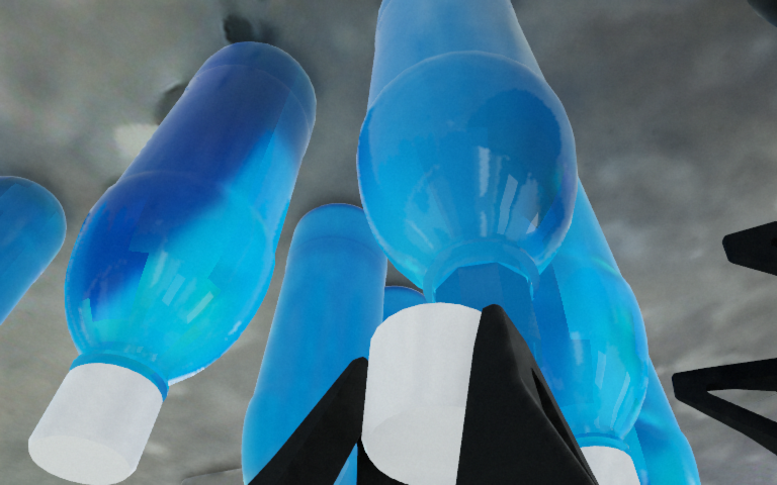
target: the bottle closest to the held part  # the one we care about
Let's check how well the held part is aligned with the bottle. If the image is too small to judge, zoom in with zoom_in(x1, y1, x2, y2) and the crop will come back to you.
zoom_in(300, 155, 630, 485)
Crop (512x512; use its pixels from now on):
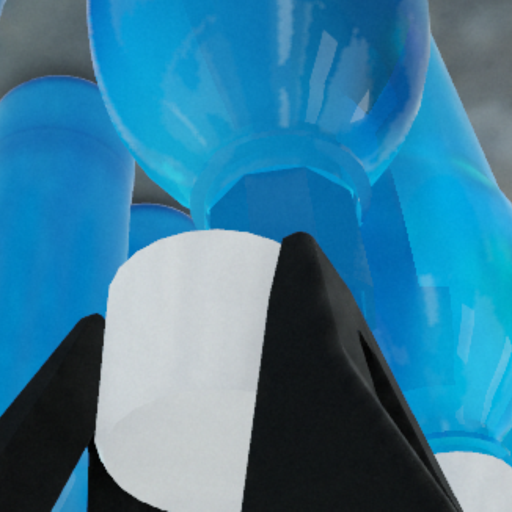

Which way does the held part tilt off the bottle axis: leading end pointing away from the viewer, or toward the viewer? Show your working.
If it were straight, the held part would be seen about 51° from end-on
It's seen about 49° from end-on
Its tail end leans 51 - 49 = 2° toward the viewer, so its leading end points away from the viewer
Answer: away

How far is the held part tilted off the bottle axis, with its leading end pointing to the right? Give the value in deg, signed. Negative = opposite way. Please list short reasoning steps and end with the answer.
Leading end at (214, 306)
20 mm back along its center line: (218, 430)
If it were straight, that would be at (220, 432)
The difference has a component of 1.5 px to the left
At about 8.01 px/mm, that's 1.5 / 8.01 = 0.2 mm
Its tail end leans asin(0.2 / 20) = 1° that way, so its leading end points to the right
Answer: 1

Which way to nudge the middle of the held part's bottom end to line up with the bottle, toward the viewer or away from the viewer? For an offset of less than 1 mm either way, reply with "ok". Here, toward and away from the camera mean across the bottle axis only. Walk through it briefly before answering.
Leading end at (214, 306), bottle at (295, 317)
Gap along the axis ≈ 4.4 mm
Pushed straight on, it lands at (213, 282)
Its miss has a component of 40.4 px toward the viewer
Scale that way ≈ 4.28 px/mm
Offset = 40.4 / 4.28 = 9.4 mm
Answer: away

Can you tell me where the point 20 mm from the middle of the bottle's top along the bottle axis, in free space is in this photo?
(313, 436)

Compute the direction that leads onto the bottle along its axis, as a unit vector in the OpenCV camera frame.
[0.03, -0.64, 0.77]

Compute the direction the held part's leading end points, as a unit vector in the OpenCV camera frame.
[0.04, -0.62, 0.79]
